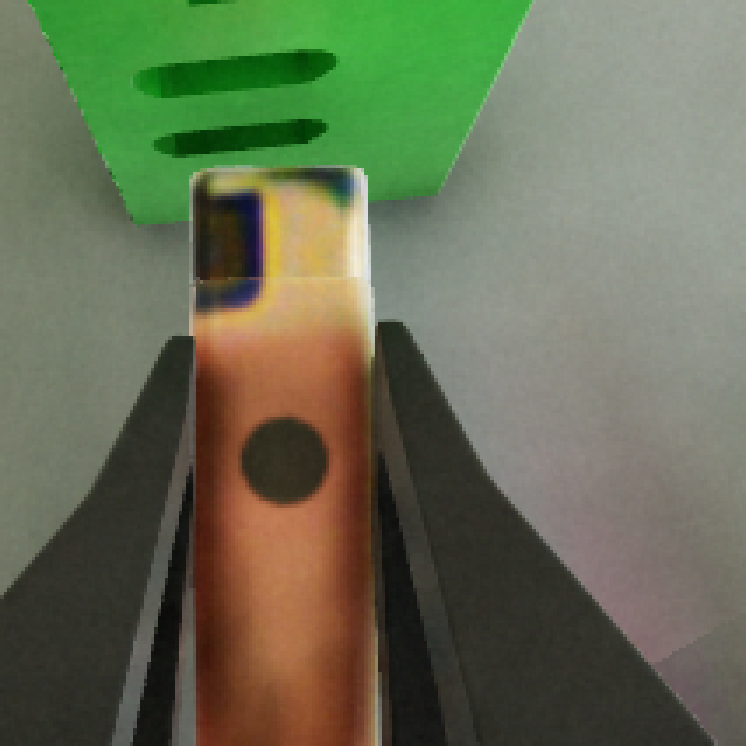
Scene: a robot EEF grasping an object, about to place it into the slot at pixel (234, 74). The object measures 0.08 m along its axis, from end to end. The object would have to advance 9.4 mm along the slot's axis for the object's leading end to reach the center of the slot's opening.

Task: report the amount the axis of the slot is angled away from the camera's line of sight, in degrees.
70 deg

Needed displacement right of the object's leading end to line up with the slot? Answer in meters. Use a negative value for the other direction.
-0.0039

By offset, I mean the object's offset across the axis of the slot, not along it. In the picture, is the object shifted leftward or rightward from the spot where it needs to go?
It's shifted rightward.

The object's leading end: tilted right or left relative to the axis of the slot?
right

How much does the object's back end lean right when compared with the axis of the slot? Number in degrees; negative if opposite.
-5

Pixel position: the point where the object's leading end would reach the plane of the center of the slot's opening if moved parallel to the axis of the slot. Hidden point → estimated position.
(269, 103)

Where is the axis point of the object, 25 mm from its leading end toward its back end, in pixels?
(282, 368)

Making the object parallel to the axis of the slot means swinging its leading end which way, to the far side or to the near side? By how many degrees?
far side, 1 deg

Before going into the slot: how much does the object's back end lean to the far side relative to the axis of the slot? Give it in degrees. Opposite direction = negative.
1

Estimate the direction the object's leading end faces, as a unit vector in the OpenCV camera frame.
[-0.01, -0.99, 0.11]

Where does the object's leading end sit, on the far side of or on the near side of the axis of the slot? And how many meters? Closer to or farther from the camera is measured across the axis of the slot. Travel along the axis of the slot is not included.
far side, 0.0124 m

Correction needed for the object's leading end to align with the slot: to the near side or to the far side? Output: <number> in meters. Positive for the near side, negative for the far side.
0.0124

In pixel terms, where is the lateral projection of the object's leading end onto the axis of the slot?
(243, 148)
